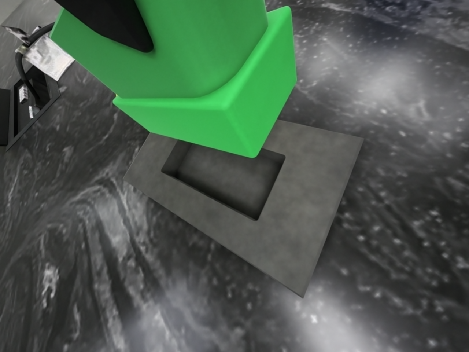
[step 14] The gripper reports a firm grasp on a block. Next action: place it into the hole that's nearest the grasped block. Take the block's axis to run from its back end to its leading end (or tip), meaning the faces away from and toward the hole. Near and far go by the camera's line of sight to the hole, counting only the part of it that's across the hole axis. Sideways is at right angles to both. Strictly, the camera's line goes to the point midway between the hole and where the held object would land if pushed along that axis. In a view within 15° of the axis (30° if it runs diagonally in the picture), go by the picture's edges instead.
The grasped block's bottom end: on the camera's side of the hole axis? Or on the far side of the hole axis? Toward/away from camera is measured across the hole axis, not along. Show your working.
Leading end at (207, 111), hole at (215, 164)
Gap along the axis ≈ 23.9 mm
Pushed straight in, it lands at (227, 140)
Its miss has a component of 9.4 px away from the camera
Scale that way ≈ 1.52 px/mm
Offset = 9.4 / 1.52 = 6.2 mm
Answer: Far side
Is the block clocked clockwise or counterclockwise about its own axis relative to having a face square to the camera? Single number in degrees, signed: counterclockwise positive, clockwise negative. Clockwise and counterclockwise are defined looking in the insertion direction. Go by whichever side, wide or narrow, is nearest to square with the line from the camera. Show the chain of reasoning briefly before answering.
Across its leading end, its midline runs from (186, 141) to (225, 84)
Square to the camera, that would run from (178, 134) to (237, 87)
So it's rolled about 31° counterclockwise
Answer: 31
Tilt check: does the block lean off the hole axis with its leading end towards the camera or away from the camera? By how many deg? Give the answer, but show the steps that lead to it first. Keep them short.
If it were straight, the block would be seen about 48° from end-on
It's seen about 61° from end-on
Its back end leans 61 - 48 = 13° away from the camera, so its leading end points towards the camera
Answer: 13° towards
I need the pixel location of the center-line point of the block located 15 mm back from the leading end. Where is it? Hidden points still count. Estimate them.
(182, 76)
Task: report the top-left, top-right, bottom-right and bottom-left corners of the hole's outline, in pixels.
(186, 124), (286, 155), (256, 222), (160, 171)
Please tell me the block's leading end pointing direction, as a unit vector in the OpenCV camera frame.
[0.41, 0.44, 0.80]
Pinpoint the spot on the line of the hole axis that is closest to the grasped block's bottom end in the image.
(189, 143)
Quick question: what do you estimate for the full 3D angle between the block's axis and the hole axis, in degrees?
13
